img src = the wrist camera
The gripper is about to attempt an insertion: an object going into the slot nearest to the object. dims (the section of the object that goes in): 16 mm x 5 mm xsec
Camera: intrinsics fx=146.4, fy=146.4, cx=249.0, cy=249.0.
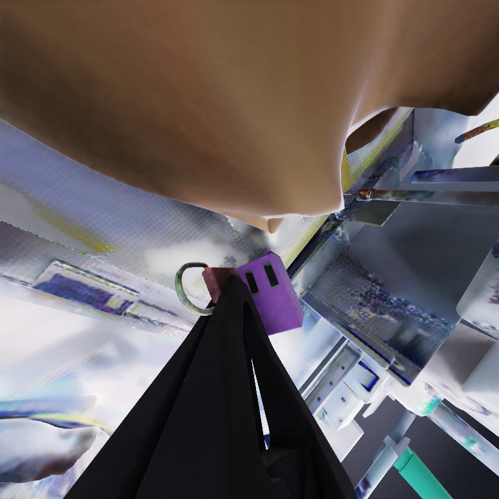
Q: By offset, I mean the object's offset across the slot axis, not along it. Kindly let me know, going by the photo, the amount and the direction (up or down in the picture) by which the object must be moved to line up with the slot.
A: Down, 3.0 mm
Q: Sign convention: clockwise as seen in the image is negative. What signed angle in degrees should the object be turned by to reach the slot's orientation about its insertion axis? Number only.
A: -7
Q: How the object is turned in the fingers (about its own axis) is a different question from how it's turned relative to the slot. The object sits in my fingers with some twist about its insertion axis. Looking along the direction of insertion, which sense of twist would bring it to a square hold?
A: Clockwise
